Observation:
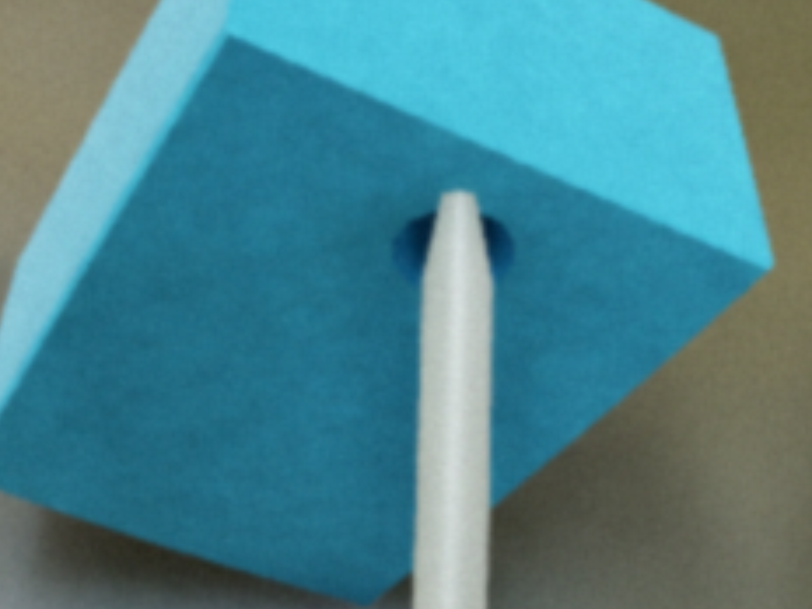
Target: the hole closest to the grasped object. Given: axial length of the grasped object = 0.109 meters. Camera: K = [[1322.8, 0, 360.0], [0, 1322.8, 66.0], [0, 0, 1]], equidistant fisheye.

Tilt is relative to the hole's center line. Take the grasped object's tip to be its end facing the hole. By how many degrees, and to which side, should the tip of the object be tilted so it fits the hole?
2° to the left
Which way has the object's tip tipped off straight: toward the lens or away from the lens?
Toward the lens, by 26°.
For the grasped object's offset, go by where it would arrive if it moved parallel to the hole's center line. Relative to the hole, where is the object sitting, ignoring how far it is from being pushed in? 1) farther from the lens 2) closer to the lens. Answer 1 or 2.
2
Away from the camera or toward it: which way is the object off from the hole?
toward
